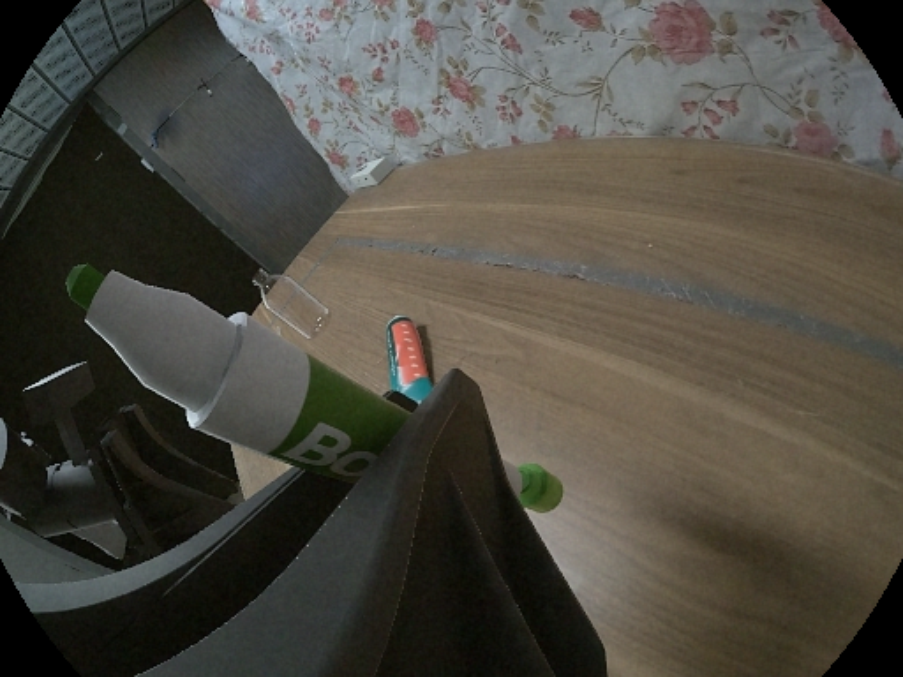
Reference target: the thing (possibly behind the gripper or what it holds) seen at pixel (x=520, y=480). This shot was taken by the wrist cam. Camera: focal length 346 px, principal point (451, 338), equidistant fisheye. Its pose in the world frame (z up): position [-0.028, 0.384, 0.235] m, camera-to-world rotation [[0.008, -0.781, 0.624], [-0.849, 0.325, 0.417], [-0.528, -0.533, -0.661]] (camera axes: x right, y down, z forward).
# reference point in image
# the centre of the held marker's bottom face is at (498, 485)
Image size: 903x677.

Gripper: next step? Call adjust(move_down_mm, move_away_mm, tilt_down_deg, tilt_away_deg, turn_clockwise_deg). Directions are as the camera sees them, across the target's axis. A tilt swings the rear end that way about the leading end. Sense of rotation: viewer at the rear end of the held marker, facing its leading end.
adjust(-4.9, -1.1, -3, 3, 0)
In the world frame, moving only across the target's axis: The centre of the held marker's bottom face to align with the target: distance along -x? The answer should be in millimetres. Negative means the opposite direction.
-3.4
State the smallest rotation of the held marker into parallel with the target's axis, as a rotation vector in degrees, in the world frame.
[0, 4, 0]
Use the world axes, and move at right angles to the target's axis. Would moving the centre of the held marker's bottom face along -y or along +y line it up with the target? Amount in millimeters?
-y, 3.6 mm
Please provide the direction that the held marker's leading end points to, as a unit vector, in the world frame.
[0.07, 0.01, -1.00]
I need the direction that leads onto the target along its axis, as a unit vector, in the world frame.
[0.00, 0.00, -1.00]
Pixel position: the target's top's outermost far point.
(508, 475)
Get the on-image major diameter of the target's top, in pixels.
30 px
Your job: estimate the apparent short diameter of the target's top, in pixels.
27 px
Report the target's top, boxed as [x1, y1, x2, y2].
[506, 466, 534, 495]
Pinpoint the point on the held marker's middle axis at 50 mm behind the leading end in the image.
(401, 453)
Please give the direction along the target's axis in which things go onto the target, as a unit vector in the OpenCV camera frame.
[0.53, 0.53, 0.66]
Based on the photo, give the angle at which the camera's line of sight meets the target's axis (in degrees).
25.0°
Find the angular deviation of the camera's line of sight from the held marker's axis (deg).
25.4°
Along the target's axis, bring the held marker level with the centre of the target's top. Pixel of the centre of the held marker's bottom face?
(511, 491)
